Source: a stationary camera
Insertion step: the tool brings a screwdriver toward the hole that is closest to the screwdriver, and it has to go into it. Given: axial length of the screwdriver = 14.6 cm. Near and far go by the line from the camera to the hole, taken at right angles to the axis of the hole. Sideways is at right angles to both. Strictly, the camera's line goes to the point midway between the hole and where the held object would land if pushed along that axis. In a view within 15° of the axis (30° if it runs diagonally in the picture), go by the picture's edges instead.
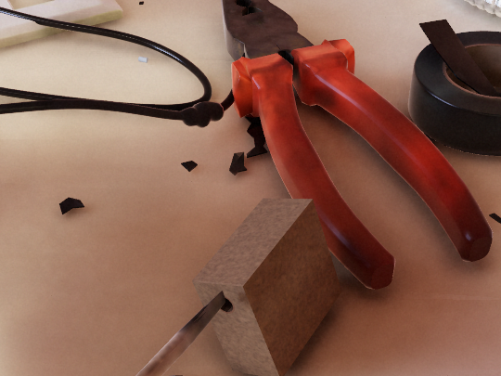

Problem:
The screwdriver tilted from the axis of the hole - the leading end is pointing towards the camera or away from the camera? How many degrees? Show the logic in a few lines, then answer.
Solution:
Leading end at [223, 296]
30 mm back along its center line: [161, 362]
If it were straight, that would be at [163, 370]
The difference has a component of 4.1 px towards the camera
At about 1.91 px/mm, that's 4.1 / 1.91 = 2.1 mm
Its tail end leans asin(2.1 / 30) = 4° that way, so its leading end points away from the camera
Answer: Away, 4°
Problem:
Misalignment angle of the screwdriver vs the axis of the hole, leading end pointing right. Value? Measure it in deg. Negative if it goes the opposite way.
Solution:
3
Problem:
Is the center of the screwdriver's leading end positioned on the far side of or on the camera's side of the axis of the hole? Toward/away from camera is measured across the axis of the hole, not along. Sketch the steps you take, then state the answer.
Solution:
Leading end at [223, 296], hole at [224, 304]
Gap along the axis ≈ 2.9 mm
Pushed straight in, it lands at [228, 290]
Its miss has a component of 13.9 px towards the camera
Scale that way ≈ 2.07 px/mm
Offset = 13.9 / 2.07 = 6.7 mm
Answer: Camera's side
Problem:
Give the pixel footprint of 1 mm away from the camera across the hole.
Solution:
2.0
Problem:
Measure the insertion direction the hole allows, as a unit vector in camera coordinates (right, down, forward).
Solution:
[0.50, -0.66, 0.56]
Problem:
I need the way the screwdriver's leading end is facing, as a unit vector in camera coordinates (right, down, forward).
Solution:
[0.51, -0.60, 0.62]
